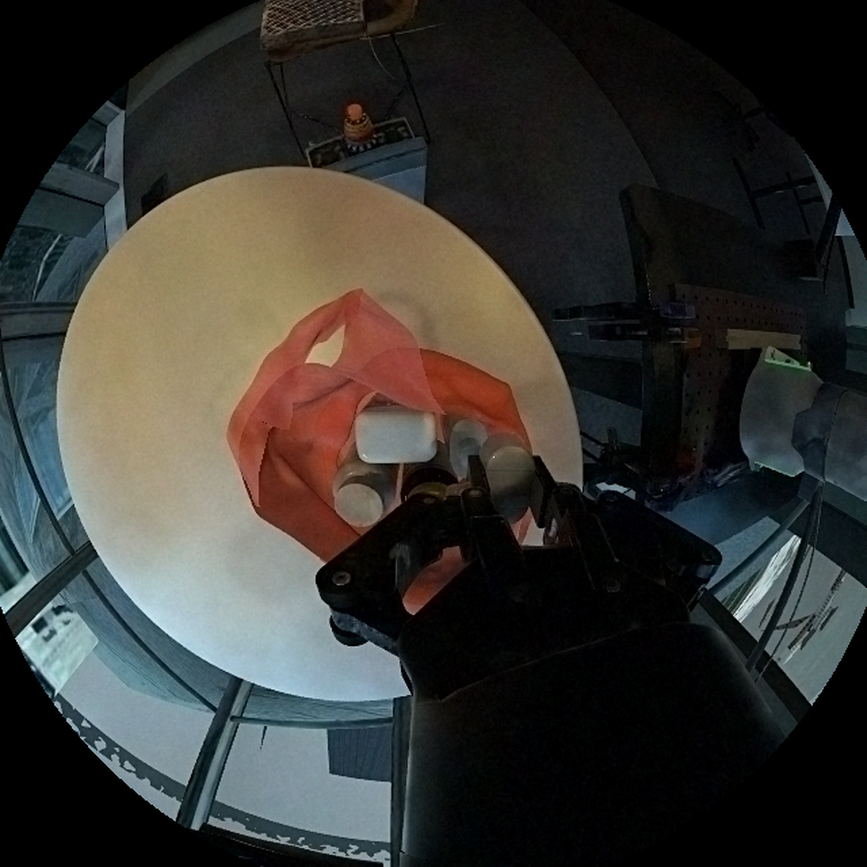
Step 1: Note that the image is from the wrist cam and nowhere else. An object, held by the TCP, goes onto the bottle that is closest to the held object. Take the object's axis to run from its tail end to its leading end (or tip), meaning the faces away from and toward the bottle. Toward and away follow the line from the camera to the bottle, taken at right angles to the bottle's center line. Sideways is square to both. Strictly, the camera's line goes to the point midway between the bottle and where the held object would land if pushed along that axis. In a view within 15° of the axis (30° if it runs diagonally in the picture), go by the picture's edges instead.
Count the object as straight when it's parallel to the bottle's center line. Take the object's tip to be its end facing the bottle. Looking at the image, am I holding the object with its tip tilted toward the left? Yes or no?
No
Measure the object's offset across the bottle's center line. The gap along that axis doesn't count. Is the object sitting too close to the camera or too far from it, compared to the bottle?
Too close
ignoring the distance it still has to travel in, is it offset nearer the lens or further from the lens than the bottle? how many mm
nearer the lens, 2.8 mm
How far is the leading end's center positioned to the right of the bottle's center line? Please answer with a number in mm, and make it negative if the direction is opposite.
11.5
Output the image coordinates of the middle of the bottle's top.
[472, 456]
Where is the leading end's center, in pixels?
[501, 471]
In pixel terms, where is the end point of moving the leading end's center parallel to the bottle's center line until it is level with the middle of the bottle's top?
[486, 445]
